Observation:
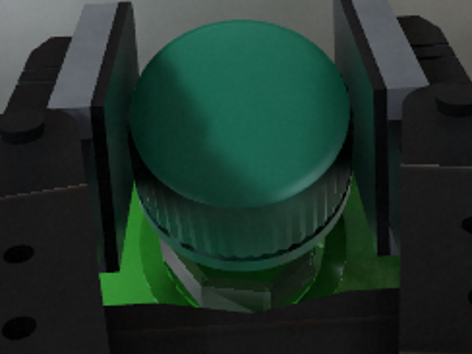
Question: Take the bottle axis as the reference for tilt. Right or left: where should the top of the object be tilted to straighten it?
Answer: right
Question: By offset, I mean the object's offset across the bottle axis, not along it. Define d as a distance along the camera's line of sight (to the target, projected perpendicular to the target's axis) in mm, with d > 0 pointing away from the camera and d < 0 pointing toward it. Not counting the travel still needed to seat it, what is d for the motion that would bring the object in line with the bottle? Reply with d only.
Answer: -3.7
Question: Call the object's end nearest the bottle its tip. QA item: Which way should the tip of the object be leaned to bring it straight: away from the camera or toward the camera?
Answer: The tip should be leaned 9° away from the camera.
